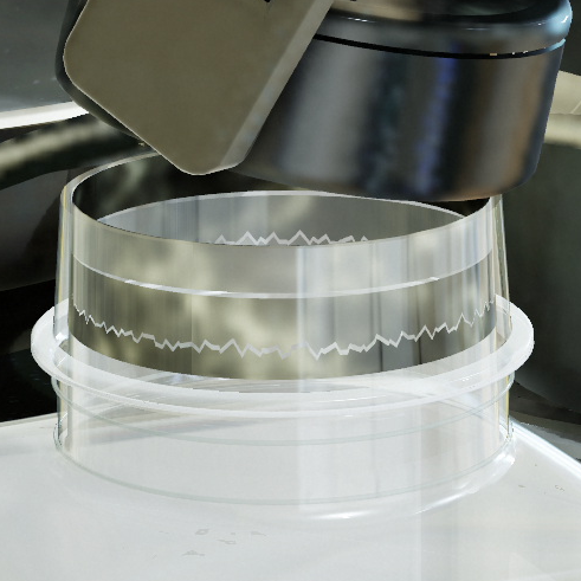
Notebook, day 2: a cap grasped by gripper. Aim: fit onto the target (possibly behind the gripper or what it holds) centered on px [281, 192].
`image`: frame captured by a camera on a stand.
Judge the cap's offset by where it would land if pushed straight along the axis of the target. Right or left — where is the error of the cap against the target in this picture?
Right
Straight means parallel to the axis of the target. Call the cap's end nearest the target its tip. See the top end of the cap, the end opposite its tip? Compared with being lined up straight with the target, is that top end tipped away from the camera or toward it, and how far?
Toward the camera, 3 degrees.
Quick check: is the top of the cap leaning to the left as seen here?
No.
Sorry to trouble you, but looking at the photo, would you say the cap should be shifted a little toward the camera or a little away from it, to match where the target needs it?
toward
